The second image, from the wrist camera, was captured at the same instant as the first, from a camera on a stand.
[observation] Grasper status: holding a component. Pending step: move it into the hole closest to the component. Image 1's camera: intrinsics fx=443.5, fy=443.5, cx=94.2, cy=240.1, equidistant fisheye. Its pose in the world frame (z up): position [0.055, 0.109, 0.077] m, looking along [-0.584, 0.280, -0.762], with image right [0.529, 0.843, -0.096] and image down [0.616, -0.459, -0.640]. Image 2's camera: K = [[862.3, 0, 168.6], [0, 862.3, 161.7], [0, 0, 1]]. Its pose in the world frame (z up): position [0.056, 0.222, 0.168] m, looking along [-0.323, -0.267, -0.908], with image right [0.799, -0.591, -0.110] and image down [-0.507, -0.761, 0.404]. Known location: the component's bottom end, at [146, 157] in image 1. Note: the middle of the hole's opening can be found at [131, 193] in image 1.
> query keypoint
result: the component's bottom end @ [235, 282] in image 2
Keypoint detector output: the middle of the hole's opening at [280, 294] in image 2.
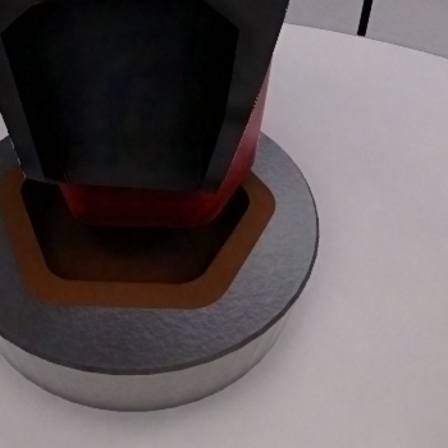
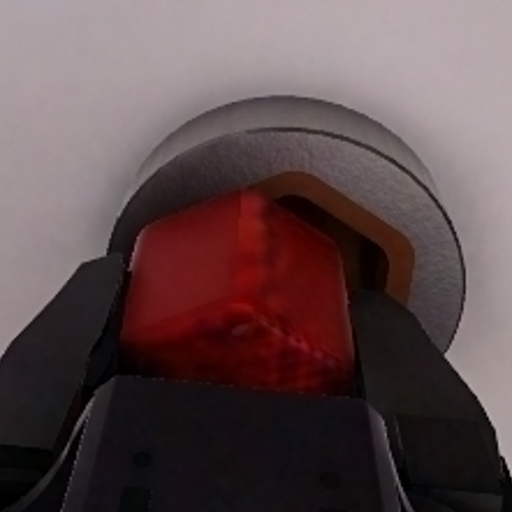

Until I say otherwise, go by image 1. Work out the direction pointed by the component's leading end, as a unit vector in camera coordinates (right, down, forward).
[0.09, 0.63, 0.77]
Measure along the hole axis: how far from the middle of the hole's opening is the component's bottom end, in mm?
1.2 mm
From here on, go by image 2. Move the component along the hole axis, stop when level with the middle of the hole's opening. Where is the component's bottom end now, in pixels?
[235, 279]
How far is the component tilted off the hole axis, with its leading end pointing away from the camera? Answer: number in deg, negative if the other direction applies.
0
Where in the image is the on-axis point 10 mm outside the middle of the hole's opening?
[280, 323]
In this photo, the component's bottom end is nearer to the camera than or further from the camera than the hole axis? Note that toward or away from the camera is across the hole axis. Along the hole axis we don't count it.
nearer
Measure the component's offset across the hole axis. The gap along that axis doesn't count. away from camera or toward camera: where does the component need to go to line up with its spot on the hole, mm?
away from camera, 3.1 mm
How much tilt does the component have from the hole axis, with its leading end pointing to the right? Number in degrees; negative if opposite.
0
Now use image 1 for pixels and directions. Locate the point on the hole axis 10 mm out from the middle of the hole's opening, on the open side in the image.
[129, 152]
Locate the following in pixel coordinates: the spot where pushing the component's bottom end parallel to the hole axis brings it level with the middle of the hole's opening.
[146, 161]
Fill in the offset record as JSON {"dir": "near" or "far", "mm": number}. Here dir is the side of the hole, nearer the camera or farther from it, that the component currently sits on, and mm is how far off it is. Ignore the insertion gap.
{"dir": "far", "mm": 9.1}
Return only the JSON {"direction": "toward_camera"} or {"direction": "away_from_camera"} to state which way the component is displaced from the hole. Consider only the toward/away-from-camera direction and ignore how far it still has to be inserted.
{"direction": "away_from_camera"}
